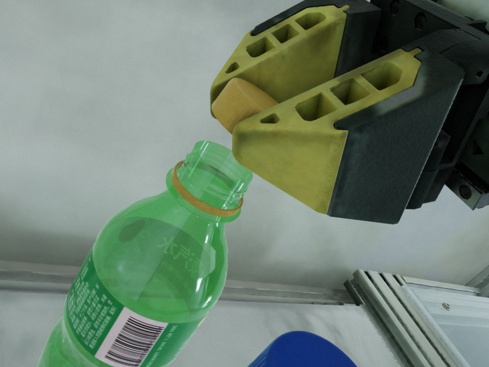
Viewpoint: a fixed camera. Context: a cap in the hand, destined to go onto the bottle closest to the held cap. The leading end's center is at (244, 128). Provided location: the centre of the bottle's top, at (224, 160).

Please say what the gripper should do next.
Tilt the cap's rear end 6 degrees to the left, pivoting on its leading end. Move the cap 8.2 mm toward the viewer. Then slide it straight on.
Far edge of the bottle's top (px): (231, 149)
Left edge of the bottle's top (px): (195, 143)
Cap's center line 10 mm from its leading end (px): (260, 107)
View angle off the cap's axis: 73 degrees
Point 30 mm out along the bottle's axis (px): (266, 92)
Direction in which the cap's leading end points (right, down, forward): [-0.58, 0.71, 0.40]
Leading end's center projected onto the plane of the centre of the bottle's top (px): (229, 153)
